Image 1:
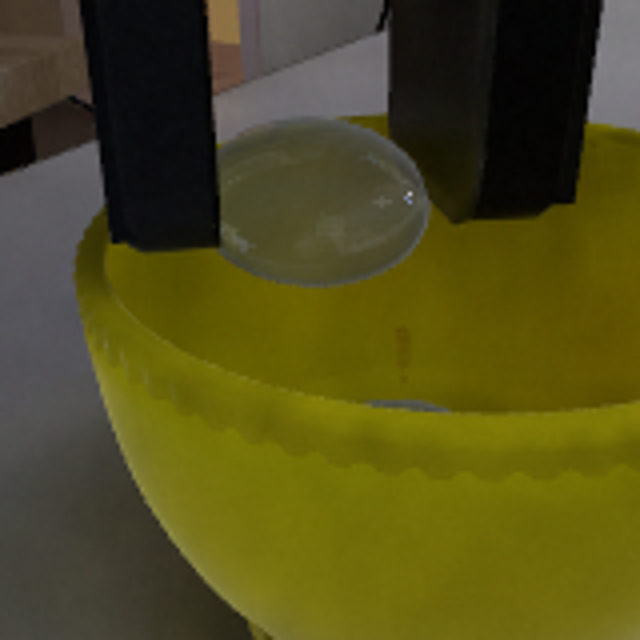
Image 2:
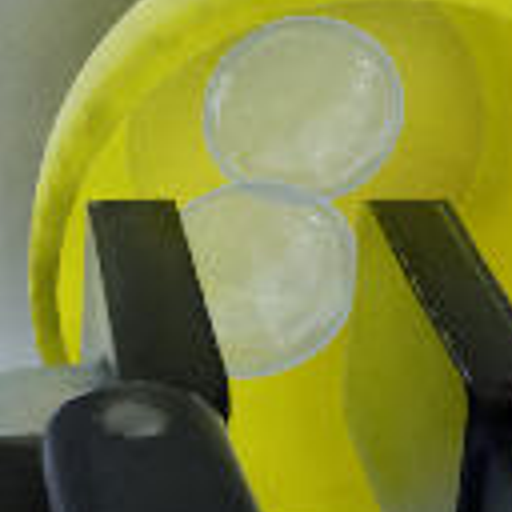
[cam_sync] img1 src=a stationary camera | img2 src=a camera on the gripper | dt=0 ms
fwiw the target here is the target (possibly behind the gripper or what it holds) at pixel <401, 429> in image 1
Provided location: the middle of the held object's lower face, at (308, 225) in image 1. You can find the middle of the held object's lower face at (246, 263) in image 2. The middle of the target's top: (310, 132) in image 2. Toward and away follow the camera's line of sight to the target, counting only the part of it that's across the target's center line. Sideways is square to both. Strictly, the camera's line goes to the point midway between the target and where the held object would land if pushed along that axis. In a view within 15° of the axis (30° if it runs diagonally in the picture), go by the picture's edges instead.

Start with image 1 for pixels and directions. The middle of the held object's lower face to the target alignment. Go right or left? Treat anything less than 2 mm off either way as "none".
Right
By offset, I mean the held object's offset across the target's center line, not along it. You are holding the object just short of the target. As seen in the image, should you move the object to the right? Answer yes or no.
Yes
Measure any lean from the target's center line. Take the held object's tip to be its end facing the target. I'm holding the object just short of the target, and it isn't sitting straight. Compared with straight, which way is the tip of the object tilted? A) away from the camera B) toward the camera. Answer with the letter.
A
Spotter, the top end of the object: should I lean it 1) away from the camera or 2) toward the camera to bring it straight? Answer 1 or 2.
1
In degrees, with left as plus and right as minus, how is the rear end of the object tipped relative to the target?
-4°
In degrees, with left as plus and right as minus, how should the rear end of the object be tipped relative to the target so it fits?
+4°
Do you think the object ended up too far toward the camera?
Yes
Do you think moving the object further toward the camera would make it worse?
Yes
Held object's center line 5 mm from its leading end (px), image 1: (310, 171)
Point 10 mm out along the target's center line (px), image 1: (403, 344)
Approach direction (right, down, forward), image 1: [0.07, 0.86, 0.50]
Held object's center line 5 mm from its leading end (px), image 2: (254, 298)
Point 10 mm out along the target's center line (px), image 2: (326, 174)
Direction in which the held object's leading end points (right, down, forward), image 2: [-0.02, -0.65, 0.76]
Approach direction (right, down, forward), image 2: [0.02, -0.51, 0.86]
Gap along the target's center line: 24.0 mm
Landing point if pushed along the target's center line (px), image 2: (216, 152)
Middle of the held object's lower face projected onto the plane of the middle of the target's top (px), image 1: (315, 452)
